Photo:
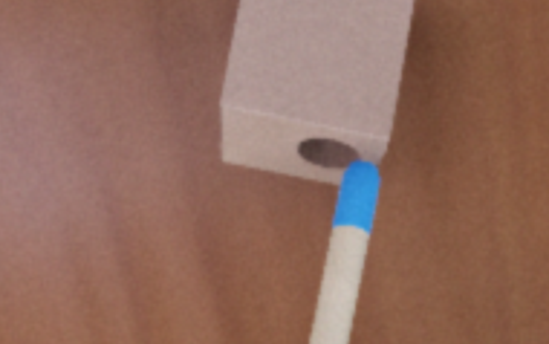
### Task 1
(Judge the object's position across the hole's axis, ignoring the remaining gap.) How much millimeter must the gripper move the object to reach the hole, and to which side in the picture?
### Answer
8 mm to the left
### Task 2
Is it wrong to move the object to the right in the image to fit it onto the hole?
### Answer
Yes
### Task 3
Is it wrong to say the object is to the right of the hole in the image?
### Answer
No
